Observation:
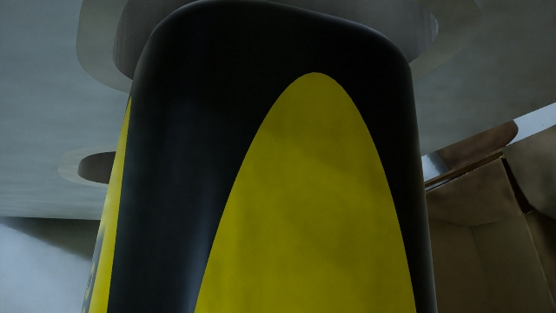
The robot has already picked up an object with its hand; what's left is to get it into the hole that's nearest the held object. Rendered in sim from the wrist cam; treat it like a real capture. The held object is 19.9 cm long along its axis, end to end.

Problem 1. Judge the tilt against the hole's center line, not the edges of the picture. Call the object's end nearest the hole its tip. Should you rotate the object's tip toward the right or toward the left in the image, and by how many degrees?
Toward the left, 4°
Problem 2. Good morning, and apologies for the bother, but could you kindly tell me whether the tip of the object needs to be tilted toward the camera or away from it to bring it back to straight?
Toward
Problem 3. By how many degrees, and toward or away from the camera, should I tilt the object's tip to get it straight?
2 degrees, toward the camera.
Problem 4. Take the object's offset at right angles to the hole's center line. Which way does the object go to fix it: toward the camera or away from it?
Away from the camera, 2.0 mm.
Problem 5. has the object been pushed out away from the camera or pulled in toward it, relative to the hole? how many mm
pulled in toward the camera, 2.0 mm
